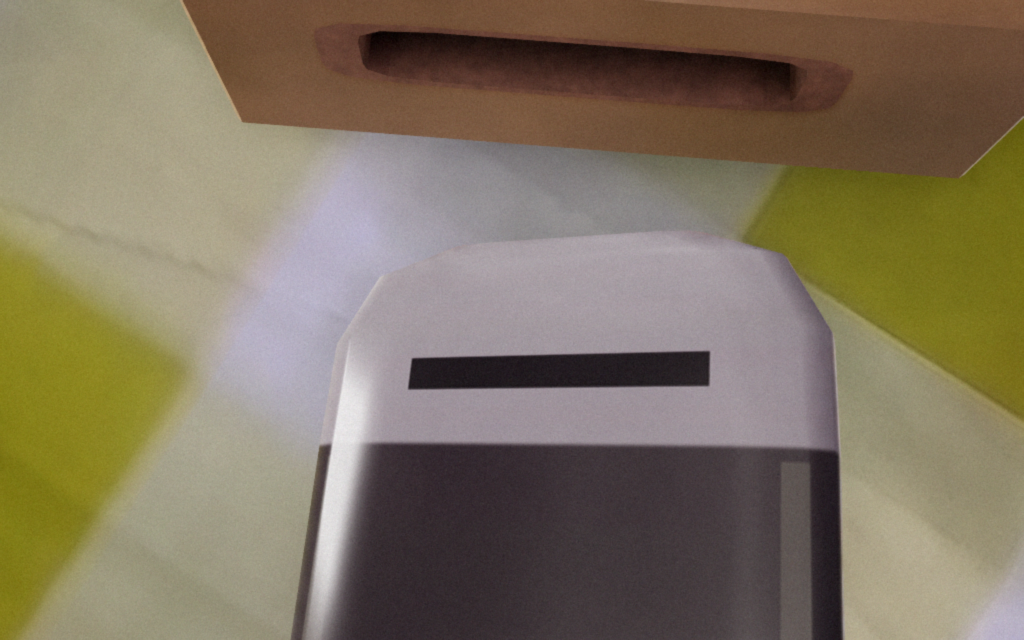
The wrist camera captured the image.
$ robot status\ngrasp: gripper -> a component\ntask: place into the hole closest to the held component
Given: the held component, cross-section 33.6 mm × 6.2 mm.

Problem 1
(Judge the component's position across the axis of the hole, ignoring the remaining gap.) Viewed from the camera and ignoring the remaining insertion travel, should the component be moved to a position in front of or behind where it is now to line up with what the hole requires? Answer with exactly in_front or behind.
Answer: behind
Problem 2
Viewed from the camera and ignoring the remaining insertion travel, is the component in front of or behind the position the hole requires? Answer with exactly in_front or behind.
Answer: in_front
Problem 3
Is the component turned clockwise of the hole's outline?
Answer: No.
